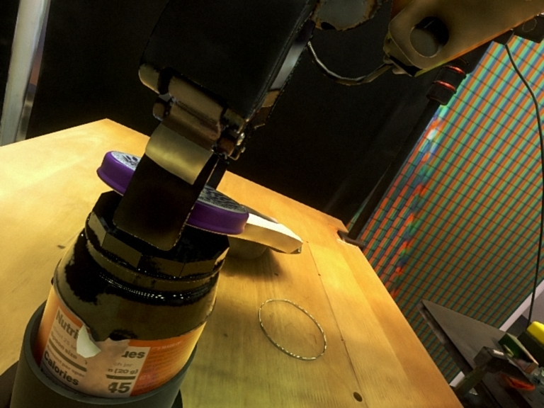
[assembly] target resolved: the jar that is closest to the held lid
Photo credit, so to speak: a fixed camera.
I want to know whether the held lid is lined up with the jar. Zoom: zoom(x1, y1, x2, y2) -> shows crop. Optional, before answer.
zoom(10, 50, 290, 330)
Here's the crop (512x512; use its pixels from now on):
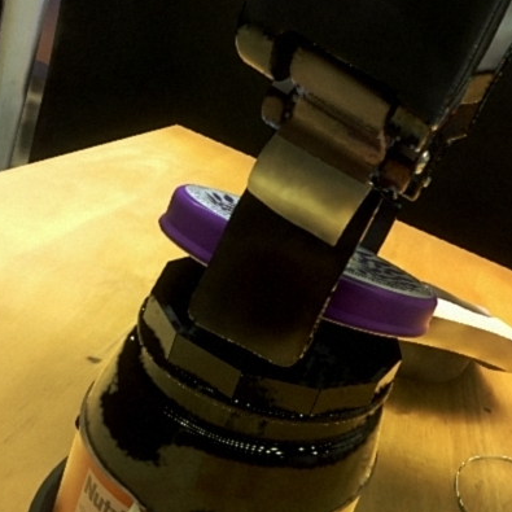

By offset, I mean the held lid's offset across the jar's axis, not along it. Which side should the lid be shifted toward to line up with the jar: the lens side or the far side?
the lens side

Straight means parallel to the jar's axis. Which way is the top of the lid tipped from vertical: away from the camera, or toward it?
away

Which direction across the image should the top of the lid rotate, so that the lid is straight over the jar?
Left

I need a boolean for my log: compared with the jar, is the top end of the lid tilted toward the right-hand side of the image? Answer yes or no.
yes

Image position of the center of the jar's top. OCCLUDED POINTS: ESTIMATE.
(289, 310)

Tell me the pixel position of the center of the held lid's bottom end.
(303, 276)

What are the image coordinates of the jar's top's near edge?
(262, 377)

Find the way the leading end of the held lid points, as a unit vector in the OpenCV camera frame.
[-0.43, 0.90, 0.07]

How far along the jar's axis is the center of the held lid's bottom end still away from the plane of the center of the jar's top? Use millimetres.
8.7 mm

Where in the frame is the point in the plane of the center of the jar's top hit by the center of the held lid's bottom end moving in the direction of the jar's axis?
(291, 306)
